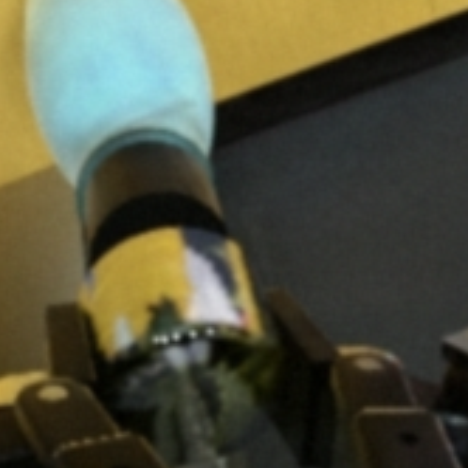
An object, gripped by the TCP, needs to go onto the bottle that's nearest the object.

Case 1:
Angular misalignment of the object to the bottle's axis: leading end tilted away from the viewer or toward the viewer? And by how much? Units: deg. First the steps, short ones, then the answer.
Leading end at (169, 301)
30 mm back along its center line: (191, 408)
If it were straight, that would be at (189, 396)
The difference has a component of 12.9 px away from the viewer
At about 3.96 px/mm, that's 12.9 / 3.96 = 3.3 mm
Its back end leans asin(3.3 / 30) = 6° that way, so its leading end points toward the viewer
=> 6° toward
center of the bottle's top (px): (160, 255)
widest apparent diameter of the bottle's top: 143 px
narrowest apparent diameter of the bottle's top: 120 px
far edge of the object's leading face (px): (182, 363)
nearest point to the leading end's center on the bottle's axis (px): (172, 308)
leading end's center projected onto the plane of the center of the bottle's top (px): (157, 248)
